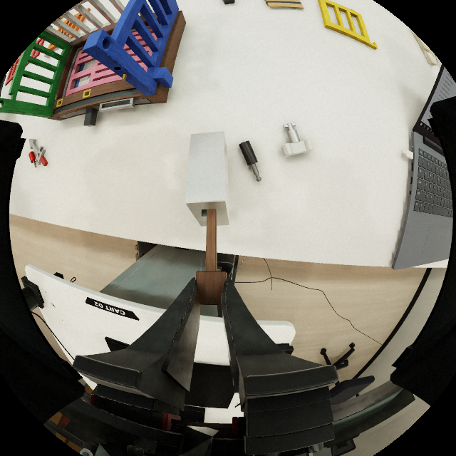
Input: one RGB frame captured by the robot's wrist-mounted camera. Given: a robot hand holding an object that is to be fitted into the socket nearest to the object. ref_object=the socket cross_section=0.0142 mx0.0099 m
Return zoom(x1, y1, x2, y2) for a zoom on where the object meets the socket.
zoom(180, 180, 280, 280)
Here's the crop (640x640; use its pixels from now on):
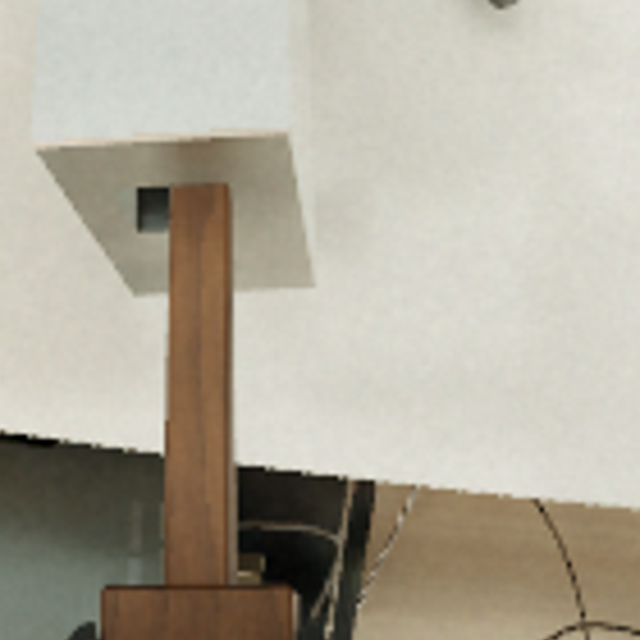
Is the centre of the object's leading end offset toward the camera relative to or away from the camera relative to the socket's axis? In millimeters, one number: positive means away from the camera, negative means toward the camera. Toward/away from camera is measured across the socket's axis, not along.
-8
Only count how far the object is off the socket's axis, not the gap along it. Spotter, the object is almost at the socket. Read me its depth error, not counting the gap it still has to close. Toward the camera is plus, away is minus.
+8 mm
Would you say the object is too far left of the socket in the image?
No
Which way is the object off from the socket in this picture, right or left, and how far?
Right, 4 mm
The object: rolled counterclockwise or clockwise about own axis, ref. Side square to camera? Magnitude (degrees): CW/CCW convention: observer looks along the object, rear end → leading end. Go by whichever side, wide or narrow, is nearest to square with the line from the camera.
6° counterclockwise
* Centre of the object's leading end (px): (202, 191)
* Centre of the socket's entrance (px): (169, 209)
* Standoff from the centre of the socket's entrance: 1 mm
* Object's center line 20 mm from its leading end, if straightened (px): (203, 382)
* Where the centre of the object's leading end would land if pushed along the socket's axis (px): (202, 183)
